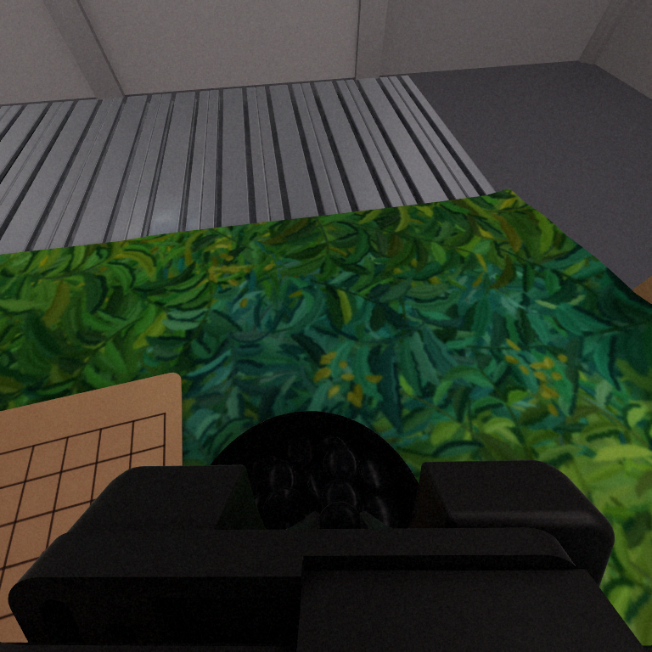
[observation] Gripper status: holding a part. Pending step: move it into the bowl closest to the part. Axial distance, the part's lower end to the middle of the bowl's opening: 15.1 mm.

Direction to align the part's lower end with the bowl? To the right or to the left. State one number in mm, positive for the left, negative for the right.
16
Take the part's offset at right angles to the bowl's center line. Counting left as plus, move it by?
16 mm
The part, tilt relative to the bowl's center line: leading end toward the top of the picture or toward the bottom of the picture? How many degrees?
Unclear from this view: somewhere between 31° up and 27° down. A closer look or another angle would help.
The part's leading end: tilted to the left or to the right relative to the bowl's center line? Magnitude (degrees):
Unclear from this view: somewhere between 43° left and 15° right. I'd look again from closer, or from another side.
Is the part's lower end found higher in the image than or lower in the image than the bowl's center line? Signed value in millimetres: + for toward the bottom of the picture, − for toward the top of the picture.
-6
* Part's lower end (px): (340, 529)
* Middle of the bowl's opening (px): (306, 541)
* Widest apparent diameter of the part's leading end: 57 px
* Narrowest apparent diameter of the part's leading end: 47 px
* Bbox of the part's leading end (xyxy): [316, 501, 364, 558]
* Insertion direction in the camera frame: [0.00, 0.53, 0.85]
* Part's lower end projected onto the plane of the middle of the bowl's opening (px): (339, 528)
